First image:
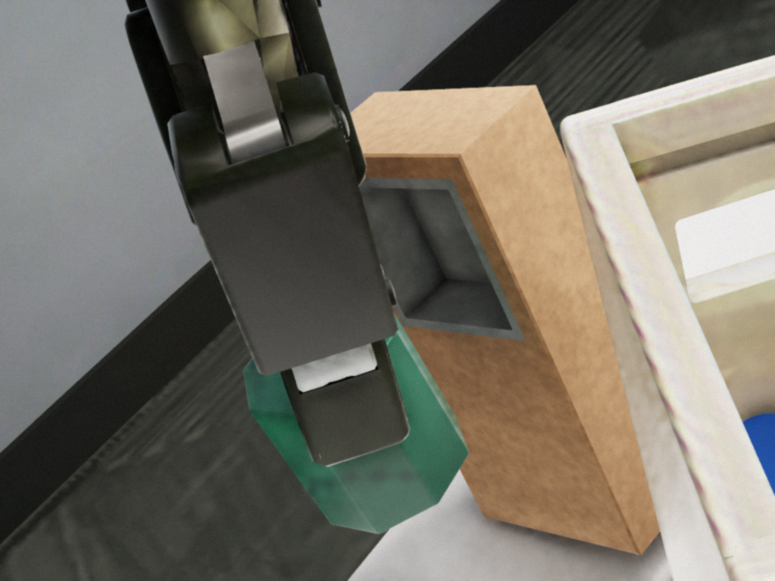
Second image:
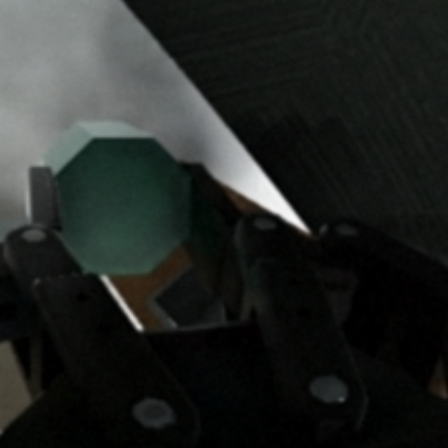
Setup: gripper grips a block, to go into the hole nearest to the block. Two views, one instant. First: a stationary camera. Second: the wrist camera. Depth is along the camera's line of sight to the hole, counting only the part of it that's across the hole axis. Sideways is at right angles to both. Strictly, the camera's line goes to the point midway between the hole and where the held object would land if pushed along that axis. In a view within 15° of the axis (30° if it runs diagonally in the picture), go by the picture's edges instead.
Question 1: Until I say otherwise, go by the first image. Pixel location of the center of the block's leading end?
[396, 353]
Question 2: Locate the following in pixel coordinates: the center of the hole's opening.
[425, 257]
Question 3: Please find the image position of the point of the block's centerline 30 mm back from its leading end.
[329, 447]
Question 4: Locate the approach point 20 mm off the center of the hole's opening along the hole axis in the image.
[374, 306]
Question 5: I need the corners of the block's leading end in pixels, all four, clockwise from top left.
[329, 291], [388, 294], [460, 414], [403, 407]
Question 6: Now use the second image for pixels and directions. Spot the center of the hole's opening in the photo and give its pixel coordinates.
[224, 286]
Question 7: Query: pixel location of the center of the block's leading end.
[153, 233]
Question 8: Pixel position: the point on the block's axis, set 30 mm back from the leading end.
[84, 164]
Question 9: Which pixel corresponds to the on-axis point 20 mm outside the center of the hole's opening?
[191, 242]
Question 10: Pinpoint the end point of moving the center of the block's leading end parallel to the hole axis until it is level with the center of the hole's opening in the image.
[195, 287]
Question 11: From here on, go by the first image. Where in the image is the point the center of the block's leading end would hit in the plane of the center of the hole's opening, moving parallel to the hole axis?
[459, 291]
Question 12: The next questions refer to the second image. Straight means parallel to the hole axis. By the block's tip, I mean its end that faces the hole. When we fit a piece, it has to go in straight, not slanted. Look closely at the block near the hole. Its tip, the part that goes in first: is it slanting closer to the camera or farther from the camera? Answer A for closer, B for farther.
A
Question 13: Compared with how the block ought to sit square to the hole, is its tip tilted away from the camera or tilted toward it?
Toward it
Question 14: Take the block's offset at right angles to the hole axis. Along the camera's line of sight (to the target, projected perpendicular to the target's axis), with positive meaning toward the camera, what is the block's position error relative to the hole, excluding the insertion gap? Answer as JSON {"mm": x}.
{"mm": -9.3}
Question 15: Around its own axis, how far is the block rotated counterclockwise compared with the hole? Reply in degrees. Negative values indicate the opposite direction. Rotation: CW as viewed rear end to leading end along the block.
-2.7
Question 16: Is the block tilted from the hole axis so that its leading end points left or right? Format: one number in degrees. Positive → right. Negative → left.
5.7
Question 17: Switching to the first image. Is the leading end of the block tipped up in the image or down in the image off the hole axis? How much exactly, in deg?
Up, 8.8 deg
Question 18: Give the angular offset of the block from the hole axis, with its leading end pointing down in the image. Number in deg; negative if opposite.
-8.8
